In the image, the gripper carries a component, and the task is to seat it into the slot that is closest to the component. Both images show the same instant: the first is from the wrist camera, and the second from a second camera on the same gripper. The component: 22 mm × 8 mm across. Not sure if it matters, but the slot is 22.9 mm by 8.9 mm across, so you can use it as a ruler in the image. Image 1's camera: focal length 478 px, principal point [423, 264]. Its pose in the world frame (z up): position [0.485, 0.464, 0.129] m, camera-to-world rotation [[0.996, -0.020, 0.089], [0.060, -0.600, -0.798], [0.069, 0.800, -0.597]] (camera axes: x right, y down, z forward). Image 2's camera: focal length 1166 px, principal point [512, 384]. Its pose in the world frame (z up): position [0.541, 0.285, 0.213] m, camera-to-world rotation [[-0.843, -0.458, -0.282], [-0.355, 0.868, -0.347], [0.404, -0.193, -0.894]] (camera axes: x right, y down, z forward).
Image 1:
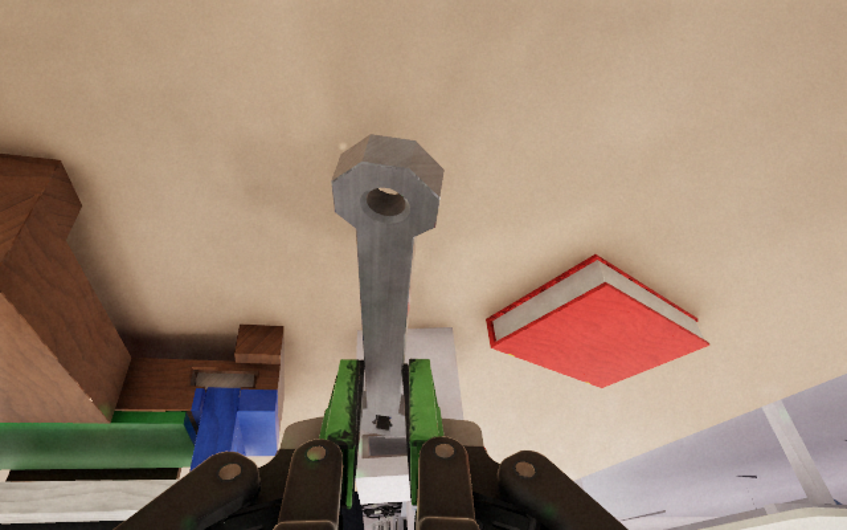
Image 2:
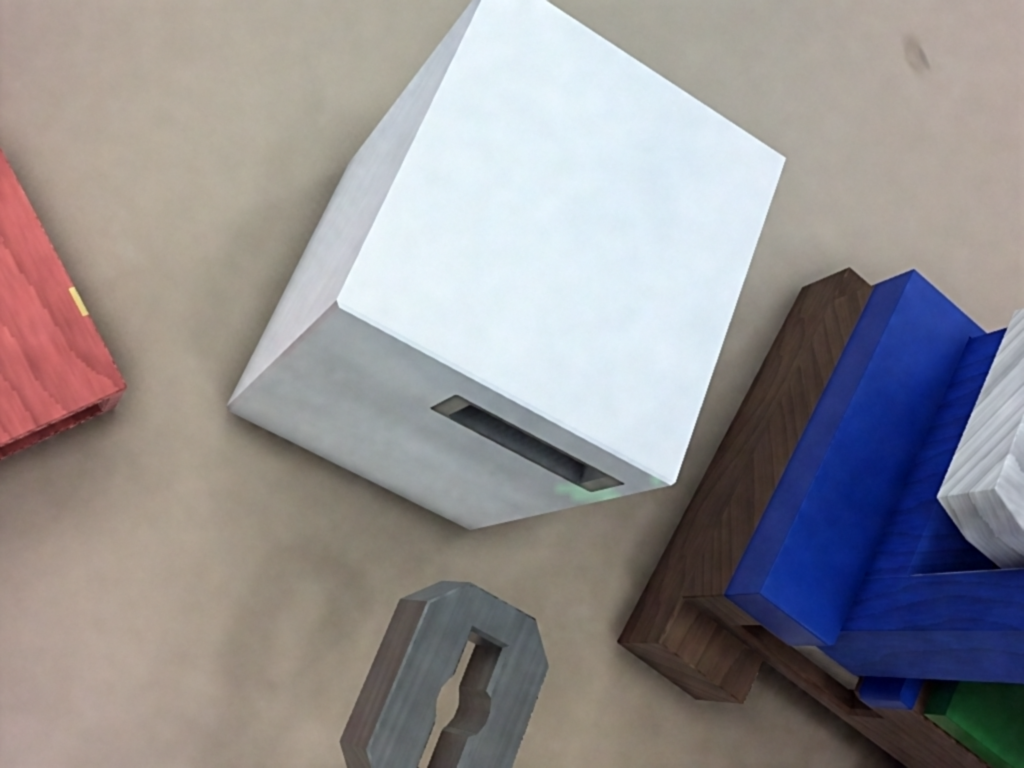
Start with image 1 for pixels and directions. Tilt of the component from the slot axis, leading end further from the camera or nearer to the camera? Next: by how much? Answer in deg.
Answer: 1° further

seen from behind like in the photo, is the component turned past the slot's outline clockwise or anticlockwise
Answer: clockwise

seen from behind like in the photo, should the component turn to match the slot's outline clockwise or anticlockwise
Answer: anticlockwise

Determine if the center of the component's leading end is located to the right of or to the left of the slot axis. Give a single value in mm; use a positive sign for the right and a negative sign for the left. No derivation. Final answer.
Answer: -4

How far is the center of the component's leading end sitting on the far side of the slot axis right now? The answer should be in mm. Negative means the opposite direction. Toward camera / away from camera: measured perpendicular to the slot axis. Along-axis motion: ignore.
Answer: 2

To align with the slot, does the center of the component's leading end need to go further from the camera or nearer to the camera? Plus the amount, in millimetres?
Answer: 2 mm nearer

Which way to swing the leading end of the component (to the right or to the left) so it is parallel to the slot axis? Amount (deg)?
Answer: 1° right

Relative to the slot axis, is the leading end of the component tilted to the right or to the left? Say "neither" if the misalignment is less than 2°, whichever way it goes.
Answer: neither
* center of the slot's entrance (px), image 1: [392, 444]
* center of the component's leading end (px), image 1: [383, 425]
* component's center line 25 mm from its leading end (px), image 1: [384, 405]
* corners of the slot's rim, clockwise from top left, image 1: [367, 436], [415, 433], [417, 453], [367, 455]
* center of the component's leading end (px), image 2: [488, 599]
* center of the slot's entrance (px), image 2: [526, 445]
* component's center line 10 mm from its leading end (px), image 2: [461, 667]
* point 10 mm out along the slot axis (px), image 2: [502, 508]
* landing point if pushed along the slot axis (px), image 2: [543, 458]
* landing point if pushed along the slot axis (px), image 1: [384, 441]

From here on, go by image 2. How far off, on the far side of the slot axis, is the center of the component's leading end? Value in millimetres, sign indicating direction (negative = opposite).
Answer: 3

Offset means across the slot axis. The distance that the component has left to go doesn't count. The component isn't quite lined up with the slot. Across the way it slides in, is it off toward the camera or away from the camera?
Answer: away
